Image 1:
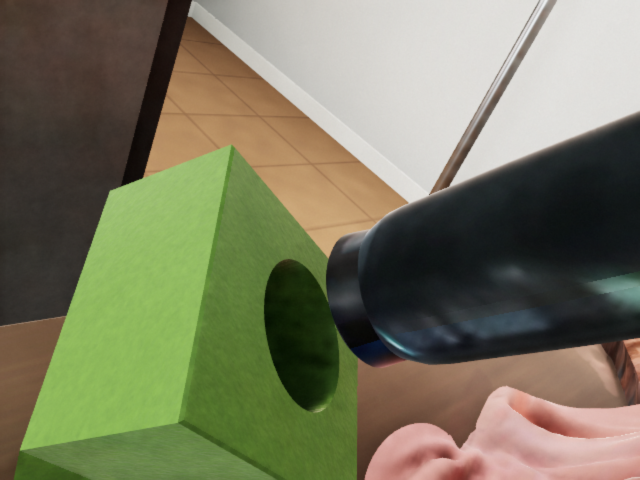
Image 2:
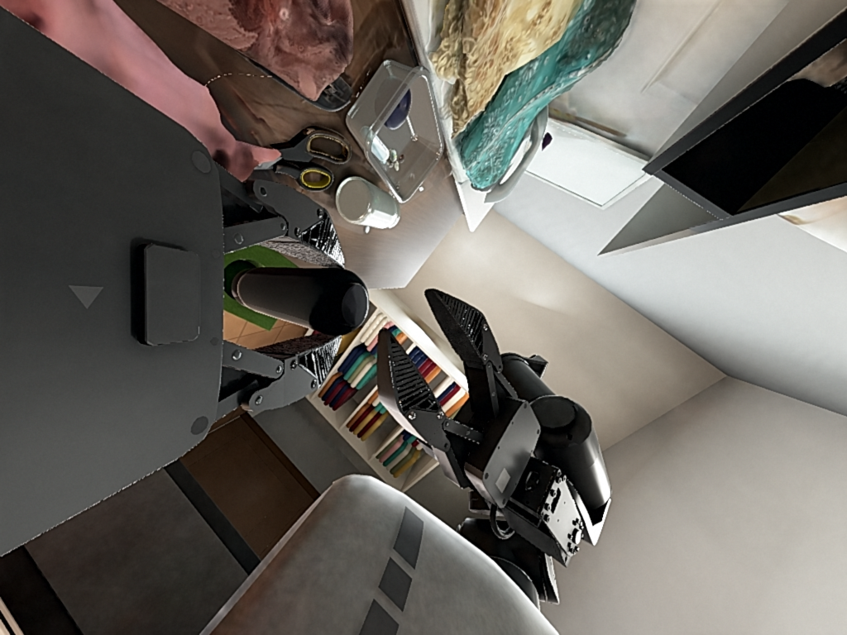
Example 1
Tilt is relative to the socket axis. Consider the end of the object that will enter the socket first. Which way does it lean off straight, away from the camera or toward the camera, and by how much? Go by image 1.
Away from the camera, 11°

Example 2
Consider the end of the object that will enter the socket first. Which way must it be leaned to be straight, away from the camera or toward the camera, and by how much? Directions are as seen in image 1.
Toward the camera, 11°

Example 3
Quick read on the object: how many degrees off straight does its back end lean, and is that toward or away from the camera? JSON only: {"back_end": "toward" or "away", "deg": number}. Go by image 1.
{"back_end": "toward", "deg": 11}

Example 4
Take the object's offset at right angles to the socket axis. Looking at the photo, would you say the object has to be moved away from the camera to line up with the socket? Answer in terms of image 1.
No

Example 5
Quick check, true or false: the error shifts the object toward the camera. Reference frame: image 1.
False

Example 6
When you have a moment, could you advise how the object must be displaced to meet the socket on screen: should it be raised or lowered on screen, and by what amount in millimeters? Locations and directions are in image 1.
Lowered, 5 mm
